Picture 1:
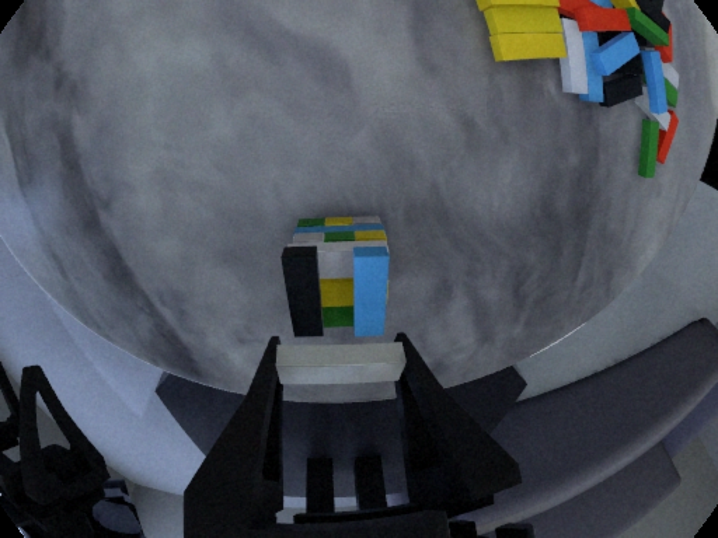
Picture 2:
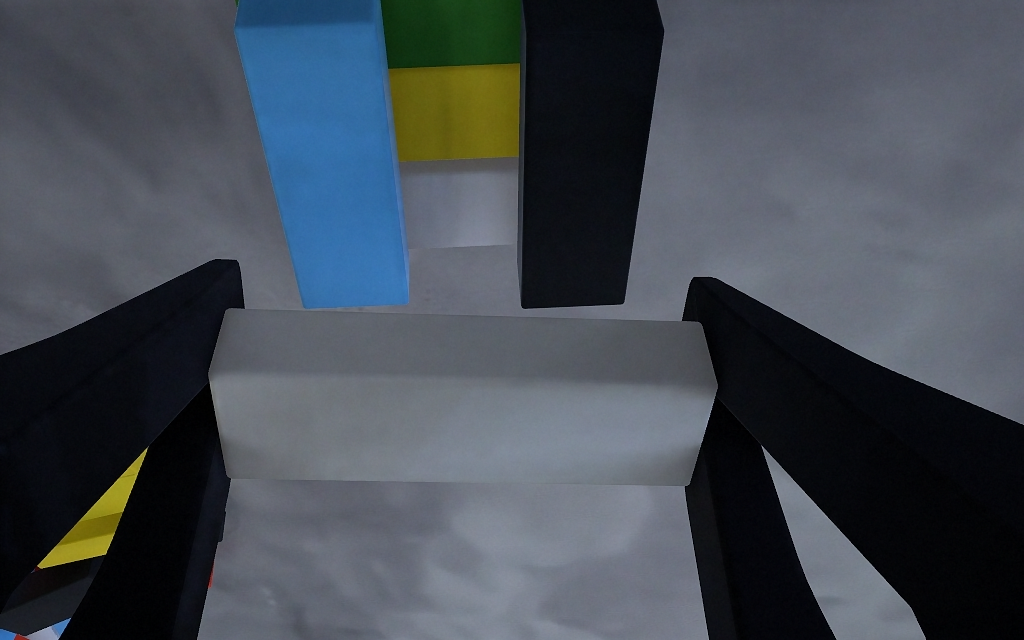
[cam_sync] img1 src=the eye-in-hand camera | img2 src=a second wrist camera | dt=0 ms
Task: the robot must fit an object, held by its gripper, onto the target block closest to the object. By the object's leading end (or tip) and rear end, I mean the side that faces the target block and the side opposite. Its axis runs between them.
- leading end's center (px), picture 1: [339, 354]
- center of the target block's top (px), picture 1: [337, 295]
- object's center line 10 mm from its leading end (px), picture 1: [341, 375]
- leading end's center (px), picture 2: [464, 367]
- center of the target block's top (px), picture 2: [456, 116]
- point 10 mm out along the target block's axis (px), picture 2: [458, 166]
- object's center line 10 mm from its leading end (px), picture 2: [464, 433]
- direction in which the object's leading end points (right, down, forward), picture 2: [-0.03, -0.66, 0.75]
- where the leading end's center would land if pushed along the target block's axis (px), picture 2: [454, 118]
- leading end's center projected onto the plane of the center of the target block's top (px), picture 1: [337, 294]
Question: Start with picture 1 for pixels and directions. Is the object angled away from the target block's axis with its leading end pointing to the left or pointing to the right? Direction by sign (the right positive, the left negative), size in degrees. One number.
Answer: -1.7
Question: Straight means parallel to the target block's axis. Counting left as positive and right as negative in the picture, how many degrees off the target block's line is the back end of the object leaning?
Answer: -1.7°
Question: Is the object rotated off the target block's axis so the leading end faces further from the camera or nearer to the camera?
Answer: nearer
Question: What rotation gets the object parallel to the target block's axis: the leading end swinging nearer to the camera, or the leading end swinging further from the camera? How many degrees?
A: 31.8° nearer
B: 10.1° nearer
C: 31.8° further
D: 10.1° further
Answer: D
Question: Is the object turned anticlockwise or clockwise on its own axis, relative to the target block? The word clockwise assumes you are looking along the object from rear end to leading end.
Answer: clockwise
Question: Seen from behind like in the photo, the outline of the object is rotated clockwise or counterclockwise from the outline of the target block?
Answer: clockwise
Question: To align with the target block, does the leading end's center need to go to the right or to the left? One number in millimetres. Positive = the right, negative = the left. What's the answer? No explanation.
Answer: -0.2
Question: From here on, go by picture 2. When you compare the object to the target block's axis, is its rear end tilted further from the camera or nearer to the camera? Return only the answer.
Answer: nearer
